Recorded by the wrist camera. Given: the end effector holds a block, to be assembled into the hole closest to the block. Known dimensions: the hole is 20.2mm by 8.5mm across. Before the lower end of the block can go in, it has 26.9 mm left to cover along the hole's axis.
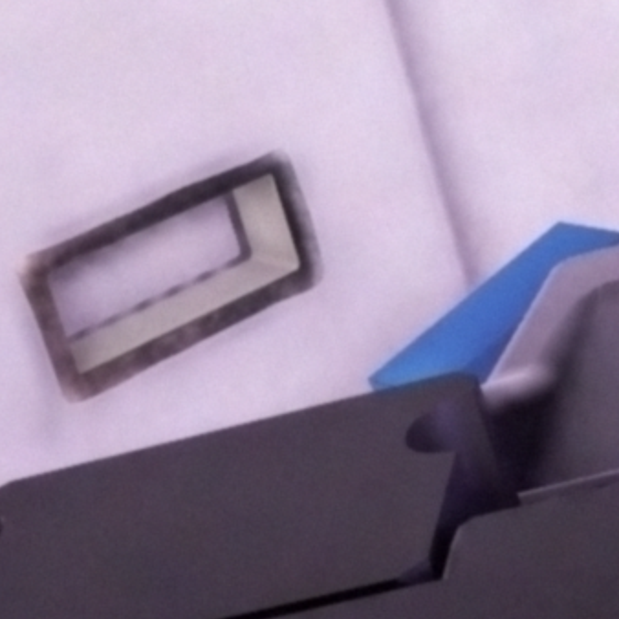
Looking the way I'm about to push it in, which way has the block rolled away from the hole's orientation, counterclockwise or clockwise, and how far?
Counterclockwise, 11°.
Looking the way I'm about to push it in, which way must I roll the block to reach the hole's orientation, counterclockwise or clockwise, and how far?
Clockwise, 11°.
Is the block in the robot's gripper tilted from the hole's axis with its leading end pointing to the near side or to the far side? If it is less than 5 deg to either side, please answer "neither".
neither
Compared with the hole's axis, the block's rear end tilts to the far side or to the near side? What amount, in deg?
1 deg to the far side
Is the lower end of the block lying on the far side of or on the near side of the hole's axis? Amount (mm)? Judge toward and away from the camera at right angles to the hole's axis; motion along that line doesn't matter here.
9.5 mm to the far side
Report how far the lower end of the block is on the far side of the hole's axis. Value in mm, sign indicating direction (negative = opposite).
9.5
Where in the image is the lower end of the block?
(486, 336)
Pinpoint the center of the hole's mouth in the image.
(180, 271)
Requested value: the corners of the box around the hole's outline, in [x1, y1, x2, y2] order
[43, 168, 307, 379]
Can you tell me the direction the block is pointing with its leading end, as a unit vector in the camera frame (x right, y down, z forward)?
[-0.61, -0.05, 0.79]
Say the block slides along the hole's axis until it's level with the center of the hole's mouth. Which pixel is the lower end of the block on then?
(287, 290)
